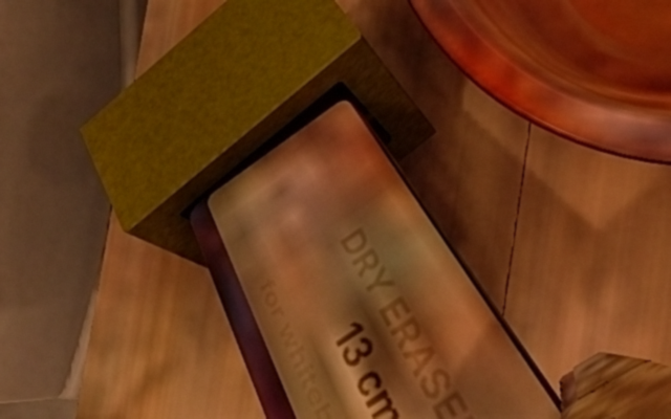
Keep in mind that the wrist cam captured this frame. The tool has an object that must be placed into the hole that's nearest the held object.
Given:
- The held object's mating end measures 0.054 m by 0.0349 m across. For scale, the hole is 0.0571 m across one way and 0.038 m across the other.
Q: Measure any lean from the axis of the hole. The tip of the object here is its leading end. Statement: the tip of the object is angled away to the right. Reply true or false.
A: true
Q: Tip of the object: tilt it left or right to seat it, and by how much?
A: Left by 3°
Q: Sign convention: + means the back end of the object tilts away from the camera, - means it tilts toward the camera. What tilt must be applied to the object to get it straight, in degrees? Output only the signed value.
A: +7
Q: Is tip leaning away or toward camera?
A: away
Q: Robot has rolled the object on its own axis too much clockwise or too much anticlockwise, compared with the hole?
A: clockwise
